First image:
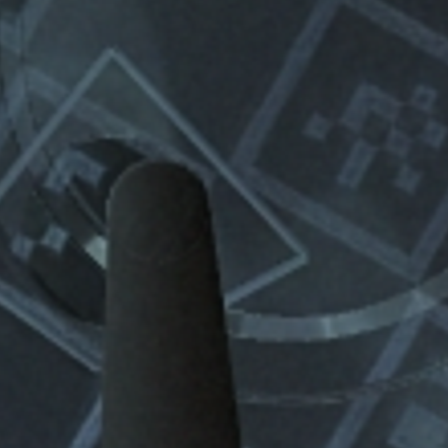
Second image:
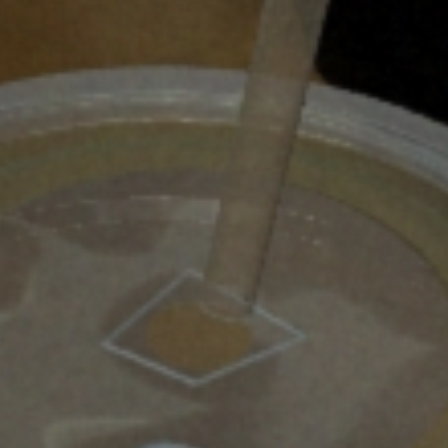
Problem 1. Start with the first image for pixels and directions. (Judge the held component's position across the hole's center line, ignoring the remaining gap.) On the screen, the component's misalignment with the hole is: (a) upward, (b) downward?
(a) upward
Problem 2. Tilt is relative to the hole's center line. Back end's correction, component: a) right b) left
b
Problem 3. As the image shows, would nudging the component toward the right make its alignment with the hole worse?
Yes
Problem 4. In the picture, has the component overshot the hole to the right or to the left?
It has overshot to the right.
